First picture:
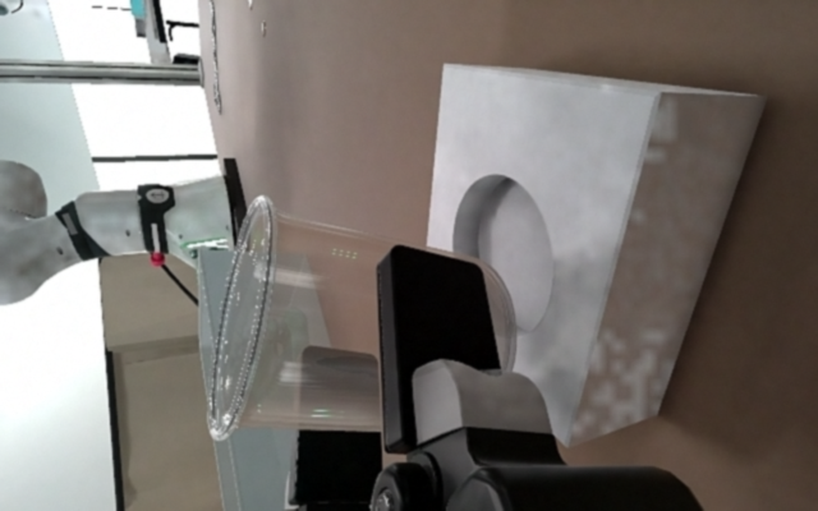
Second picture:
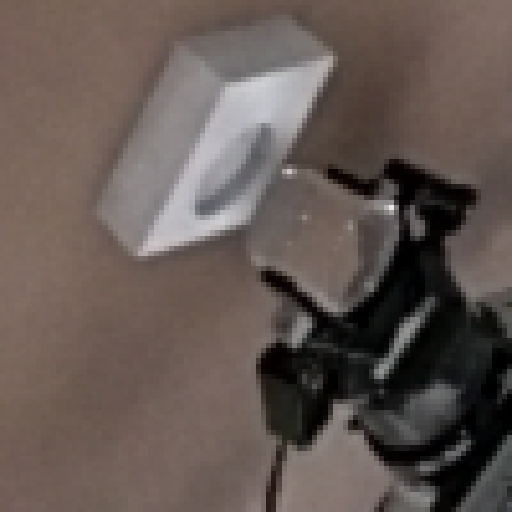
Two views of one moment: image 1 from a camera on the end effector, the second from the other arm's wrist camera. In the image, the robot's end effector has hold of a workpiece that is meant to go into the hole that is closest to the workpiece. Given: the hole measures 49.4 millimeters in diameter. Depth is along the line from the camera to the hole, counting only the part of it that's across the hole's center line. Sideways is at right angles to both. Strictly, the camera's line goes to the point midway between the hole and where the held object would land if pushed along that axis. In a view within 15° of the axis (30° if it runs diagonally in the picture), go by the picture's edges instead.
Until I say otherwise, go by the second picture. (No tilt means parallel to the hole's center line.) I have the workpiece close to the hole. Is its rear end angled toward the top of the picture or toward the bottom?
Top
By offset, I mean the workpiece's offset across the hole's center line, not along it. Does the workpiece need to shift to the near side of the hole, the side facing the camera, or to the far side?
near
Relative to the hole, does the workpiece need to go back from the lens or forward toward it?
Forward toward the lens, 24.4 mm.
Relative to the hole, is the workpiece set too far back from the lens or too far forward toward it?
Too far back from the lens, 24.4 mm.
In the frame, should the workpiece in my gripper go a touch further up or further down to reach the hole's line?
up
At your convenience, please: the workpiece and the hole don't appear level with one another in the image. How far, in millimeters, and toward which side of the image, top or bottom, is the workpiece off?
Toward the bottom, 0.8 mm
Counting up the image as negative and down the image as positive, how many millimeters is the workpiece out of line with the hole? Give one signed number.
+0.8 mm
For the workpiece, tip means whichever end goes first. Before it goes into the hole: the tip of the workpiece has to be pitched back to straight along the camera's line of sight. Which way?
Toward the lens
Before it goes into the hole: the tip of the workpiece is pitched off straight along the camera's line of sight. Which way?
Away from the lens
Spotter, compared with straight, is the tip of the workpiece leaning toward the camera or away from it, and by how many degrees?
Away from the camera, 14°
